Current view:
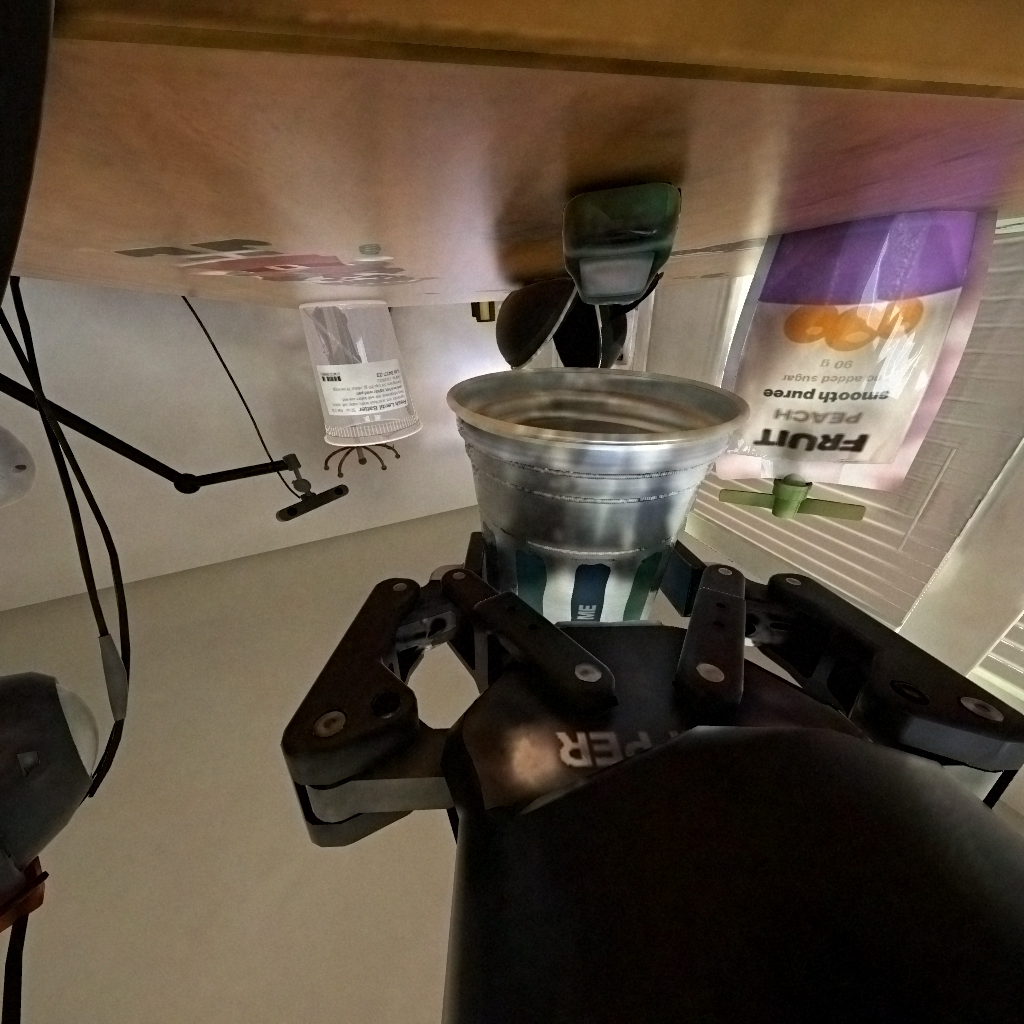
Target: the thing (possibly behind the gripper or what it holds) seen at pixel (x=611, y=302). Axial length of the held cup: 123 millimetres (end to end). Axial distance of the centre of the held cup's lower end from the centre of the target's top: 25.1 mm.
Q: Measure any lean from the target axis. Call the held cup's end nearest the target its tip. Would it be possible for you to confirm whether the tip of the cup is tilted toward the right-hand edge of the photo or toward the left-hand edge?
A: It is tilted toward the right-hand edge.
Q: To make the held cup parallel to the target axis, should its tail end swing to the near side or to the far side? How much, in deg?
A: 1° to the near side
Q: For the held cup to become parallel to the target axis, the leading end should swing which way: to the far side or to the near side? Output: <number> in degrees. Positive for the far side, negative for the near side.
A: 1
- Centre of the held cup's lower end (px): [588, 389]
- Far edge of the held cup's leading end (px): [592, 366]
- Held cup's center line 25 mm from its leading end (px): [581, 457]
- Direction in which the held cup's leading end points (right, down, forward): [0.00, -0.86, -0.51]
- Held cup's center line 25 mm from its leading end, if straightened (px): [585, 458]
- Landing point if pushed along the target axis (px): [592, 303]
